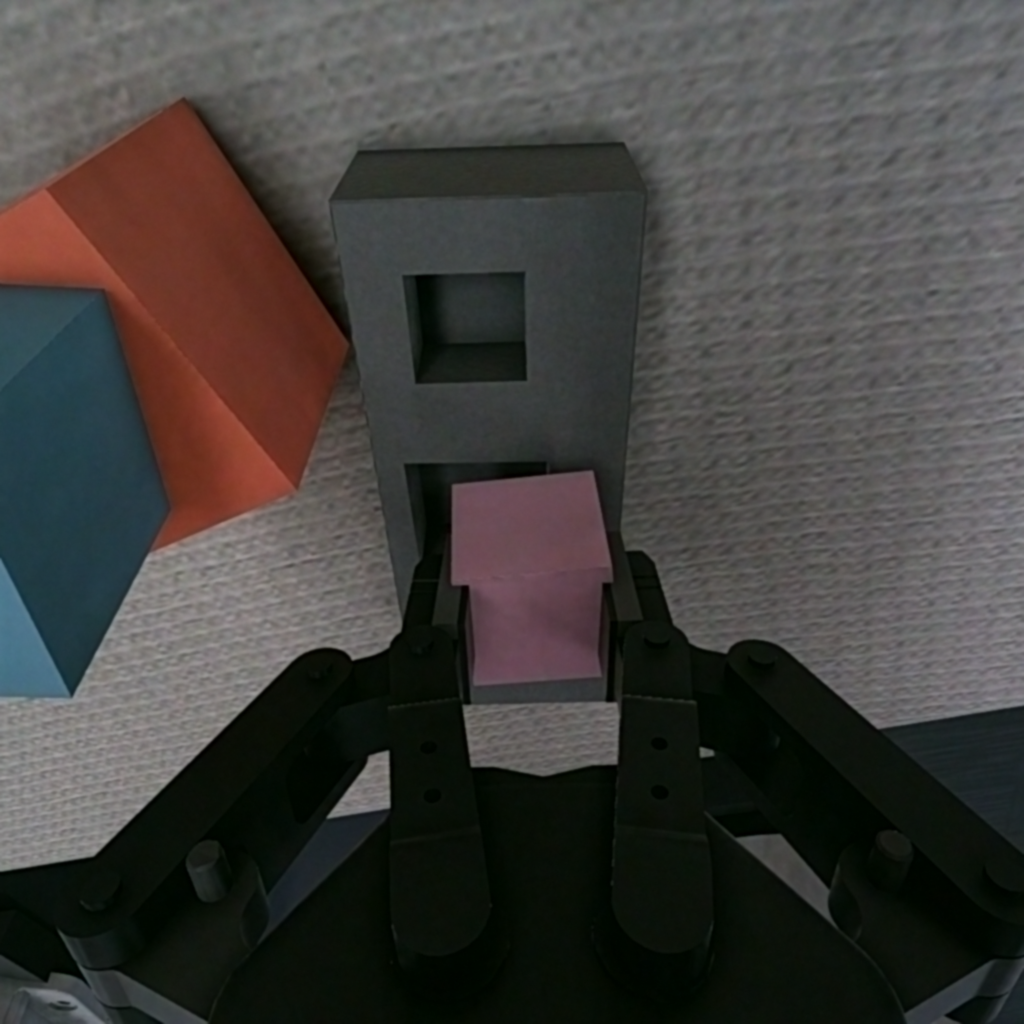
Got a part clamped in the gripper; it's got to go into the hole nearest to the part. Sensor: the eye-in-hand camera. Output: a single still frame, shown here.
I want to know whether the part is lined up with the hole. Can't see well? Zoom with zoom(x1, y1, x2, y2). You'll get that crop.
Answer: zoom(330, 300, 770, 740)
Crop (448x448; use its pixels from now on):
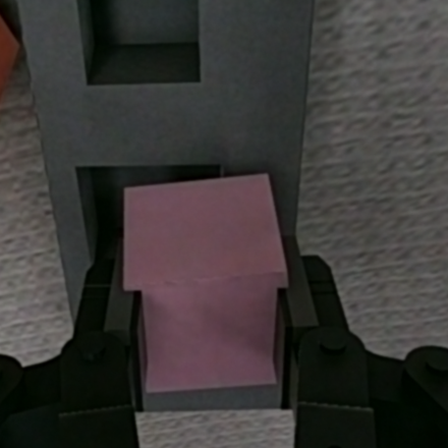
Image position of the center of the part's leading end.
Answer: [205, 236]
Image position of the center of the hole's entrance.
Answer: [153, 222]
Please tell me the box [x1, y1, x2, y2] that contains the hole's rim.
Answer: [75, 162, 224, 276]
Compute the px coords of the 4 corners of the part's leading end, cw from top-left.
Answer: [124, 187], [269, 171], [278, 279], [149, 293]
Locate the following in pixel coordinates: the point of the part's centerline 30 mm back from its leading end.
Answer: [208, 321]
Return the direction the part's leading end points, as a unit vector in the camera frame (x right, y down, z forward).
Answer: [0.00, -0.62, 0.79]
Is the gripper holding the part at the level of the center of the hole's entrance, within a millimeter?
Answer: No
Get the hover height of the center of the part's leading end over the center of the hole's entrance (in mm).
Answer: 8 mm
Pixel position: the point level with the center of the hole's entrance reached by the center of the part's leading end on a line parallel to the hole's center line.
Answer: [204, 216]
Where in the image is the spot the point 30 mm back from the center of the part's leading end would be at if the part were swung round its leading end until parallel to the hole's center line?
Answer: [209, 322]
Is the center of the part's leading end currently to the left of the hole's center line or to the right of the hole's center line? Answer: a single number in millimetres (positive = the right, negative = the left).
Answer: 13
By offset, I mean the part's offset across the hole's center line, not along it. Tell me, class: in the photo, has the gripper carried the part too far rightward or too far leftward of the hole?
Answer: It has carried it too far rightward.
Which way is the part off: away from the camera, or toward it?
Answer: toward
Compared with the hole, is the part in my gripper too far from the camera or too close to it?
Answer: It's too close to the camera.
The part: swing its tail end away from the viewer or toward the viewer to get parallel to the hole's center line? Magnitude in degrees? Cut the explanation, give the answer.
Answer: Away, 1°
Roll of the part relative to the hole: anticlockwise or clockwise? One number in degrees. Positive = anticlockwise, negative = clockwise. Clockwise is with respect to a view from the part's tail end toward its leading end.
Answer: 6
